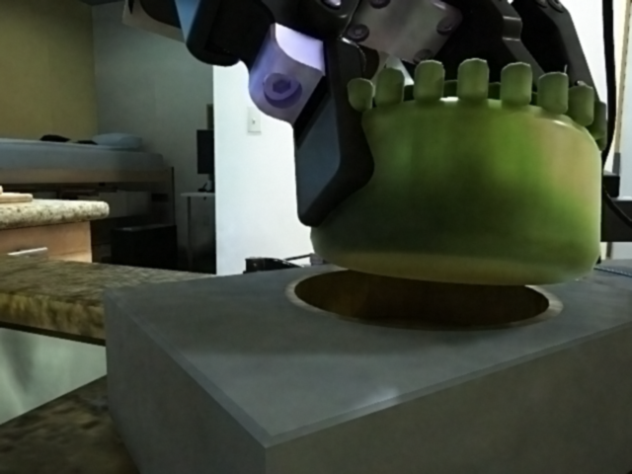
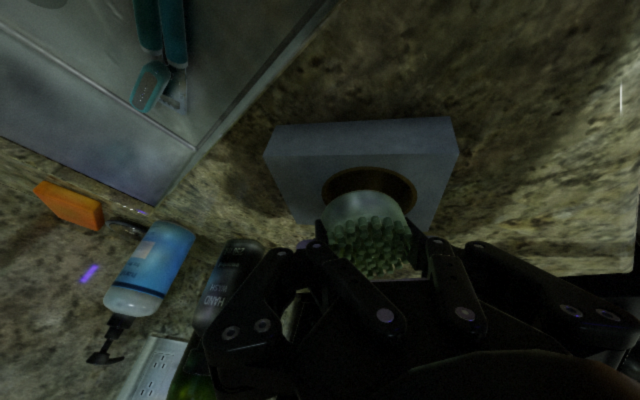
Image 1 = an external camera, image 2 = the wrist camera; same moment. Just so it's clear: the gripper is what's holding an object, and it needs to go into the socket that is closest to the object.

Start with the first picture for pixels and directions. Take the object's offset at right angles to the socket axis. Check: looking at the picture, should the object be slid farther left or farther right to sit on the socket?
Farther left

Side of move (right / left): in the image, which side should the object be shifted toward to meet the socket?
Left

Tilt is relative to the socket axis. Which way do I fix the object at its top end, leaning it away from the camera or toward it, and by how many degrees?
Toward the camera, 17°

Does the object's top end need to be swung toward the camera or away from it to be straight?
The top end needs to be swung toward the camera.

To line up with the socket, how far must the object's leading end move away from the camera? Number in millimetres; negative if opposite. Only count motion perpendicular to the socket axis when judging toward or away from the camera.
13.8

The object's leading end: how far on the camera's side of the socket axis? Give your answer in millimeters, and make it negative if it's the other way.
13.8

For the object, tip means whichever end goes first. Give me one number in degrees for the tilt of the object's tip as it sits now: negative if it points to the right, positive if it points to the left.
+2°

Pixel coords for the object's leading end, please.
[443, 272]

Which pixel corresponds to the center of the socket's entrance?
[415, 290]

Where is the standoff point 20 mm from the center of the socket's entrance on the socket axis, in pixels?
[418, 211]

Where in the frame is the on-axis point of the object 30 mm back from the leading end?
[451, 144]

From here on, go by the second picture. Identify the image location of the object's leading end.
[359, 217]

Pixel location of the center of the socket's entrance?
[367, 199]

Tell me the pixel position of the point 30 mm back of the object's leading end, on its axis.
[366, 250]

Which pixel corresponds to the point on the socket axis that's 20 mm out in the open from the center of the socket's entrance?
[365, 222]

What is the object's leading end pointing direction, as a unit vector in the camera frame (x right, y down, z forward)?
[-0.03, -0.67, 0.74]

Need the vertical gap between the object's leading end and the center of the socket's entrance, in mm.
7.6 mm

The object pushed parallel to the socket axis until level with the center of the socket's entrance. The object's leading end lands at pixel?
[359, 209]

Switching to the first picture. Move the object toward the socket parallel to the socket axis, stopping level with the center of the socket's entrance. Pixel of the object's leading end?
[441, 305]

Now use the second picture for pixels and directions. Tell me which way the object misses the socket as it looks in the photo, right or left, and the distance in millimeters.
Left, 4.8 millimeters

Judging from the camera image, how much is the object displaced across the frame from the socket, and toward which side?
4.8 mm toward the left
